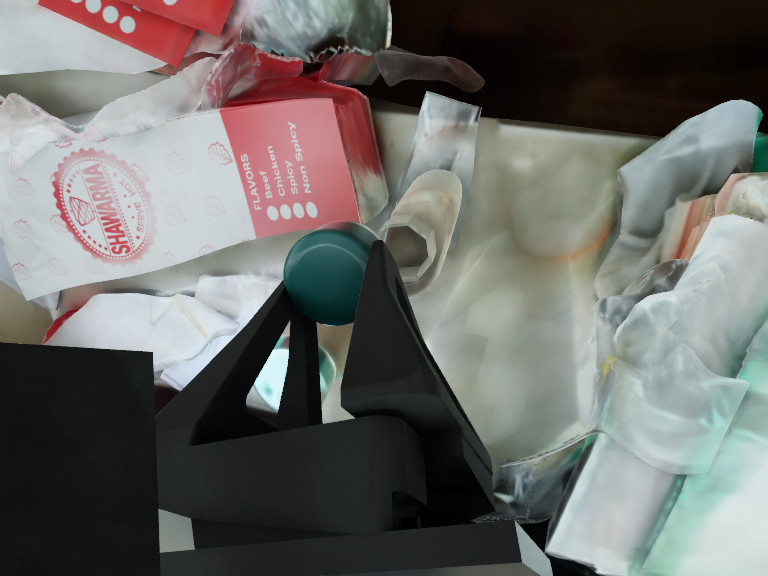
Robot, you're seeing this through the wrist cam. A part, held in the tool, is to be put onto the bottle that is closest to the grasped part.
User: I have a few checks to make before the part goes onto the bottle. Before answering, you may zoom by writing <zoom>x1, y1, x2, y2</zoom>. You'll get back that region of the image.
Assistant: <zoom>290, 140, 500, 350</zoom>
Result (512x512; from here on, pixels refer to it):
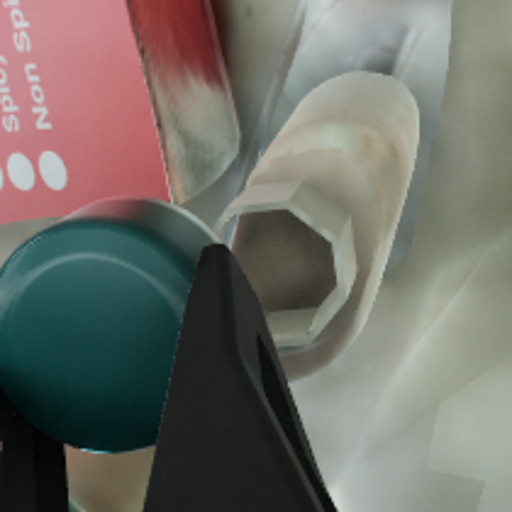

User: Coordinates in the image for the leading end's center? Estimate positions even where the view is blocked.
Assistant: (137, 303)

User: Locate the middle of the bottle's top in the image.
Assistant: (268, 277)

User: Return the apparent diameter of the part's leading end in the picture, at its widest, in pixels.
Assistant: 219 px

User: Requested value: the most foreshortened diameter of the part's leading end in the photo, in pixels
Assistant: 201 px

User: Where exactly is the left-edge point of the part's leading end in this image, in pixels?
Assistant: (33, 297)

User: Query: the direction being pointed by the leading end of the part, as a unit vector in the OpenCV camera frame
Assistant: [0.19, -0.31, 0.93]

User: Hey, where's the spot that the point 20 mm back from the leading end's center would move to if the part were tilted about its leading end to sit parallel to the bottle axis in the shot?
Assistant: (96, 346)

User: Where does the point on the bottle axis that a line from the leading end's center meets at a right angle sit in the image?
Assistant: (234, 330)

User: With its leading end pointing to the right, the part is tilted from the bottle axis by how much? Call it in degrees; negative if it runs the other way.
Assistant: -2

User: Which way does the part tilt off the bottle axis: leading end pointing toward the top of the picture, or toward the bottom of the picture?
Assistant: down

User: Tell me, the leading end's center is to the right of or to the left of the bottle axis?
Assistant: left

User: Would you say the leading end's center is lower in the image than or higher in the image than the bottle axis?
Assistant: higher

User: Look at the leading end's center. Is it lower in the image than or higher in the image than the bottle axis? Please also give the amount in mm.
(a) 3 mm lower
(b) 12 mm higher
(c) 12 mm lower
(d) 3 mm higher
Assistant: d
